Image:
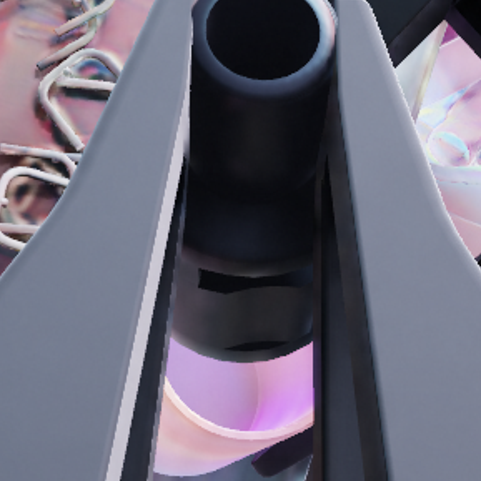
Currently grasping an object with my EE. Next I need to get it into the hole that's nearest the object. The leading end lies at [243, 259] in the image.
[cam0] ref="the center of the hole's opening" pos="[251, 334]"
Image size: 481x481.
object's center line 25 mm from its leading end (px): [251, 167]
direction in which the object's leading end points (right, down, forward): [-0.07, 0.47, 0.88]
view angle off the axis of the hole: 16°
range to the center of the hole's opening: 21.2 cm
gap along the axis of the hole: 32.6 mm
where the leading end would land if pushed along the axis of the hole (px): [195, 308]
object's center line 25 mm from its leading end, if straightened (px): [292, 208]

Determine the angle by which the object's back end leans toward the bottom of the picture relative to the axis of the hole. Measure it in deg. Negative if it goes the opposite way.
-10

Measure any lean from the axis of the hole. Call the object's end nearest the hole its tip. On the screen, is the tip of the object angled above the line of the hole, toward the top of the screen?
No

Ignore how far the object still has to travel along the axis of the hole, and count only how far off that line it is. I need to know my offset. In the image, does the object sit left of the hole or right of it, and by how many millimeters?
Left of it, 8.3 mm

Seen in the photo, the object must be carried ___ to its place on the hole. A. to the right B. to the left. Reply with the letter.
A

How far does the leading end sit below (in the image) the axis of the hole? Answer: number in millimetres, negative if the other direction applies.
-3.3
